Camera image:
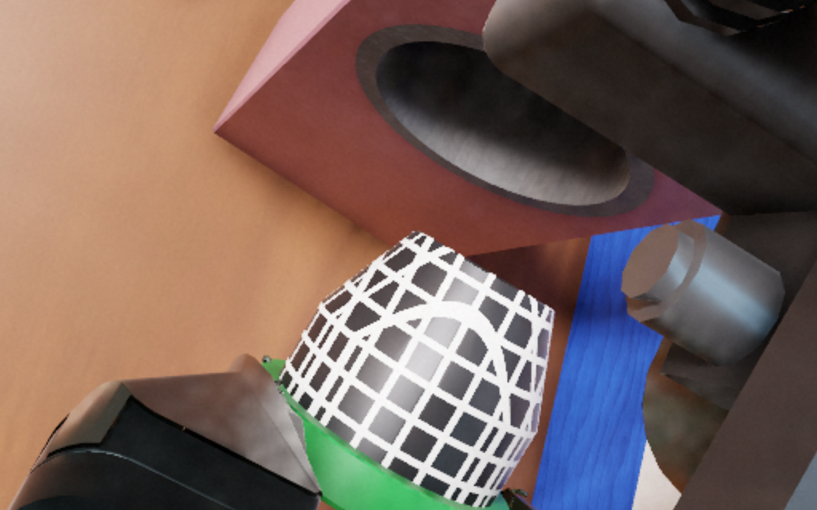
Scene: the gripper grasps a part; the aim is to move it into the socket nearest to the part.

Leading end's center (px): [485, 269]
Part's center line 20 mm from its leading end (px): [418, 379]
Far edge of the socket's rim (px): [477, 177]
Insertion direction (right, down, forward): [0.46, -0.86, 0.23]
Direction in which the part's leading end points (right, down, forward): [0.51, -0.86, -0.06]
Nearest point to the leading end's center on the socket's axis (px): [436, 246]
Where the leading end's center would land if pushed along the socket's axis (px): [544, 151]
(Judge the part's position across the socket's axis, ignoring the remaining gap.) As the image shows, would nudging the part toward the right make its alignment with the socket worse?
Yes
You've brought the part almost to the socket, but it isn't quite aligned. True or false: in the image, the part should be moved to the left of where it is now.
True
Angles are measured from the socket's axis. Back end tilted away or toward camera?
away
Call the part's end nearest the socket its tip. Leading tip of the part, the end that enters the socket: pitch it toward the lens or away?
Away
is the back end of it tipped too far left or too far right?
left
